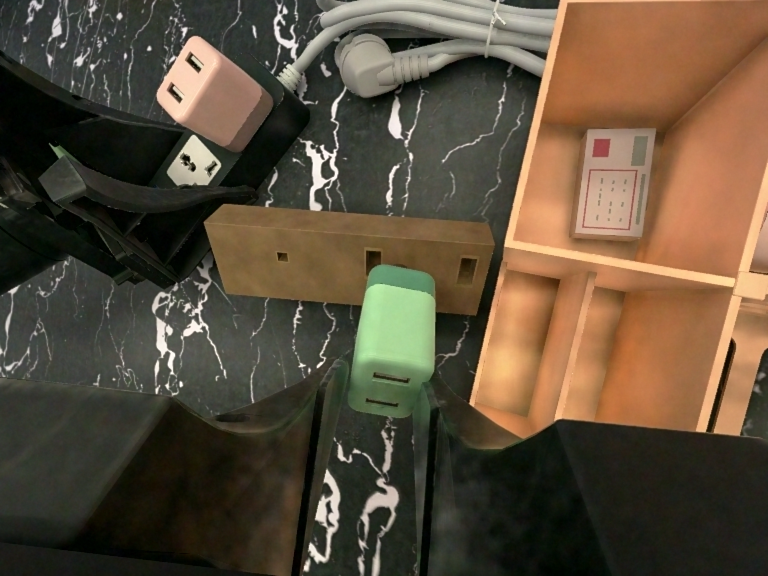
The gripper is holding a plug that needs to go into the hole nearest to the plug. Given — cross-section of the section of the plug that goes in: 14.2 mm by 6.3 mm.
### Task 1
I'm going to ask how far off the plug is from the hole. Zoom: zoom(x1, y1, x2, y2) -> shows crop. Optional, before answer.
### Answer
zoom(320, 210, 490, 380)
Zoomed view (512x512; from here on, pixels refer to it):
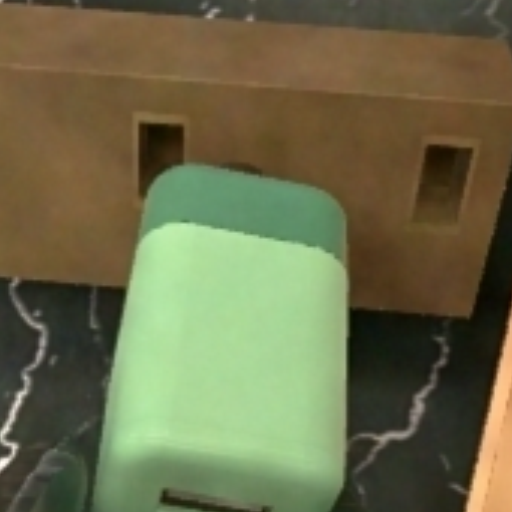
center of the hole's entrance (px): (160, 163)
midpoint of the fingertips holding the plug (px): (200, 450)
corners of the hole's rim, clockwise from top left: (138, 121), (184, 125), (181, 203), (138, 200)
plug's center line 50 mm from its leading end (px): (208, 468)
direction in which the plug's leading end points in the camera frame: [0.09, -0.70, 0.71]
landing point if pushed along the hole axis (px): (234, 180)
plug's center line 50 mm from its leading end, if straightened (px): (207, 436)
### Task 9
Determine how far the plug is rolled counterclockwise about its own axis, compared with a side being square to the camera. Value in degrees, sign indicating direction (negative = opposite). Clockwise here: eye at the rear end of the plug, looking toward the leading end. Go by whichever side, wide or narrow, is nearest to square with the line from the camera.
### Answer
-8
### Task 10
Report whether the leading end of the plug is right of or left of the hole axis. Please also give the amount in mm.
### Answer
right, 12 mm
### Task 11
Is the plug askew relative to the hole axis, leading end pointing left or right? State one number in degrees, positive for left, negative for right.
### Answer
1
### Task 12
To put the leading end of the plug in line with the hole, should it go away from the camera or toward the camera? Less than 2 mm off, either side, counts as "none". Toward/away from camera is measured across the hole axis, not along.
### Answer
none
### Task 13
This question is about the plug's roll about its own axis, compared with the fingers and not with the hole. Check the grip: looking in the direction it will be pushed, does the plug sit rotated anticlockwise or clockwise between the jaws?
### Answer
It sits rotated clockwise between the jaws.
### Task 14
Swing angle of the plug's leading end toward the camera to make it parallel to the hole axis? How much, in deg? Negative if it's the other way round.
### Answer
-7
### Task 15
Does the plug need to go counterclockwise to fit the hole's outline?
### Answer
Yes
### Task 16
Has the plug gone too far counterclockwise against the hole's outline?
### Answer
No
